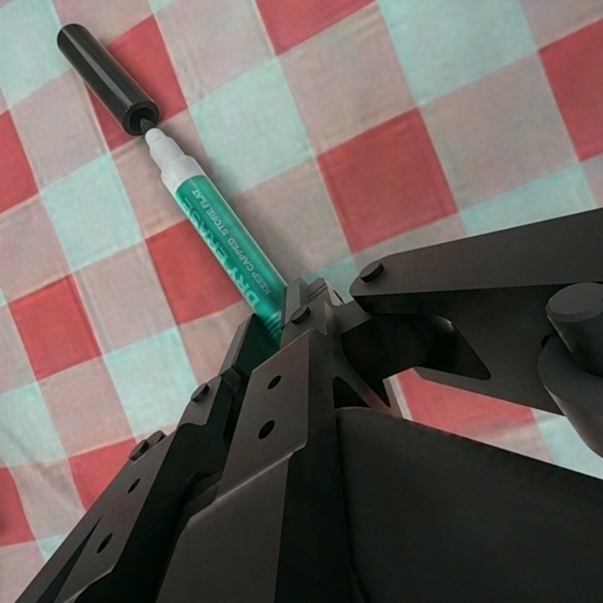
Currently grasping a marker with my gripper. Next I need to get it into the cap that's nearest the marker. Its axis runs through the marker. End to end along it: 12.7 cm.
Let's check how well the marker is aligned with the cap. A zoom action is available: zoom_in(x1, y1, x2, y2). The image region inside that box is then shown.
zoom_in(110, 80, 210, 180)
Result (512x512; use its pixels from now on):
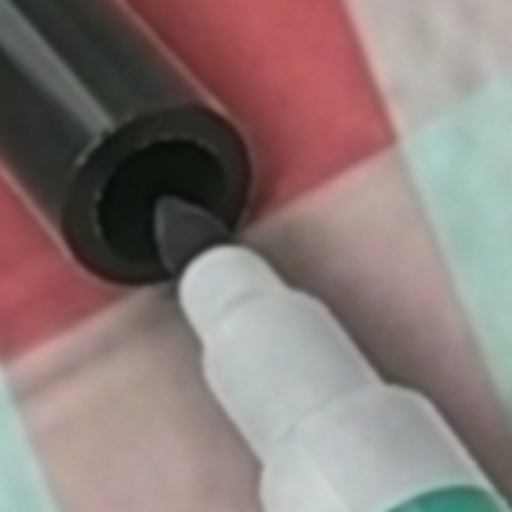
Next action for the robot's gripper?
Swing the marker's back end 4° to the right and 4° further from the camera, pivoting on its leading end. Then push it straight in.
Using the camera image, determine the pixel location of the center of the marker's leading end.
[164, 204]
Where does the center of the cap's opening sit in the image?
[162, 202]
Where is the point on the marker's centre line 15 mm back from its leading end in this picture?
[269, 348]
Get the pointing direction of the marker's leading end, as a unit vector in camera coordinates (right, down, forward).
[-0.59, -0.80, 0.14]
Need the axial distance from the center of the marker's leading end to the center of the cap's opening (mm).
1.7 mm
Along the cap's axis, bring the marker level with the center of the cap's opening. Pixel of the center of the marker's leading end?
[151, 188]
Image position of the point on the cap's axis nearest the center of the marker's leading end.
[176, 217]
